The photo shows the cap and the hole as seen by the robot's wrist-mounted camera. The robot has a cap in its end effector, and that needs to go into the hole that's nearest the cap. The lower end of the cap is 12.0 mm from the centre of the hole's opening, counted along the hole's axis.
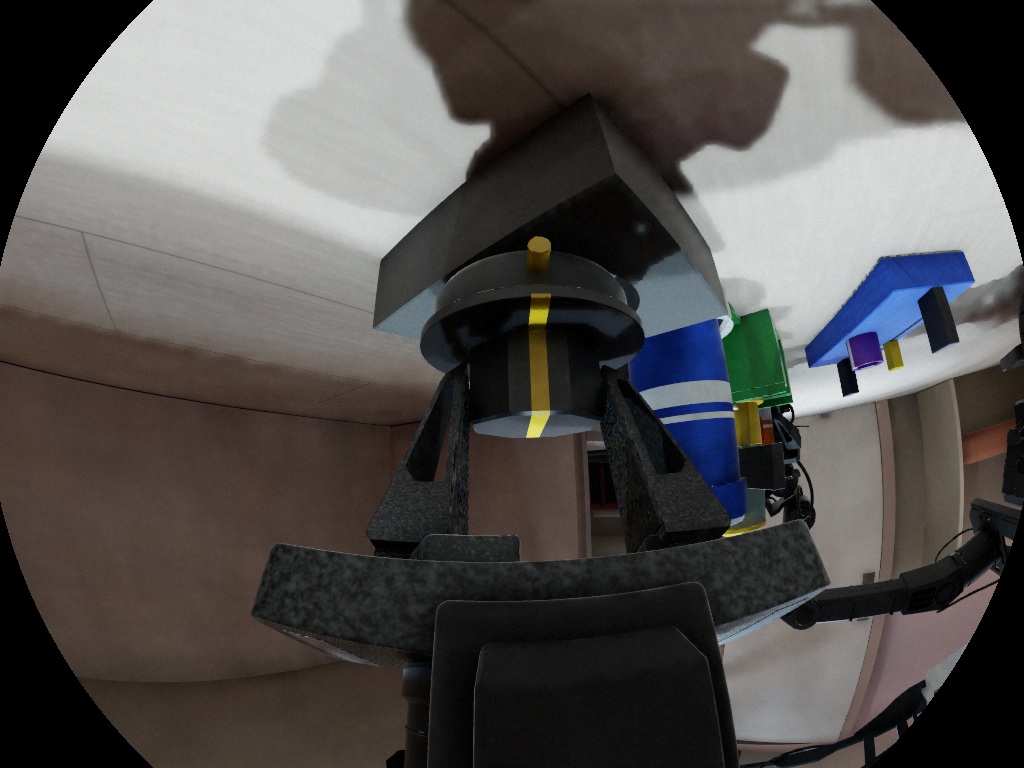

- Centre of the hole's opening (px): (554, 312)
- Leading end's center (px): (530, 304)
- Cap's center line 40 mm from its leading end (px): (535, 410)
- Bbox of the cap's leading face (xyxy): [438, 248, 620, 341]
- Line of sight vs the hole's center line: 66°
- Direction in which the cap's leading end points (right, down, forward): [-0.02, -0.95, 0.30]
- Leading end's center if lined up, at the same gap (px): (556, 335)
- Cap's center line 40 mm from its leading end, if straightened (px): (536, 411)
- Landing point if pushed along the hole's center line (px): (528, 276)
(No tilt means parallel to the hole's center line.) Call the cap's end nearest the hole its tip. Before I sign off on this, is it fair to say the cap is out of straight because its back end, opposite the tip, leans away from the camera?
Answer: No
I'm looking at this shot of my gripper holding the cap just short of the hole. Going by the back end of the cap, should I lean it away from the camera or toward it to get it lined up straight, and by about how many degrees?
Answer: Away from the camera, 4°
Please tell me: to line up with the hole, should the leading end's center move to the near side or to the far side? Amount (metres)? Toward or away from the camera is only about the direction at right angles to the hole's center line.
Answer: Far side, 0.035 m
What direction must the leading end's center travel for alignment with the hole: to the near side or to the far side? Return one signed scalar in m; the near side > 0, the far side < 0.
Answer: -0.035
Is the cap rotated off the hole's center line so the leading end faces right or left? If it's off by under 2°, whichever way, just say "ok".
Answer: ok
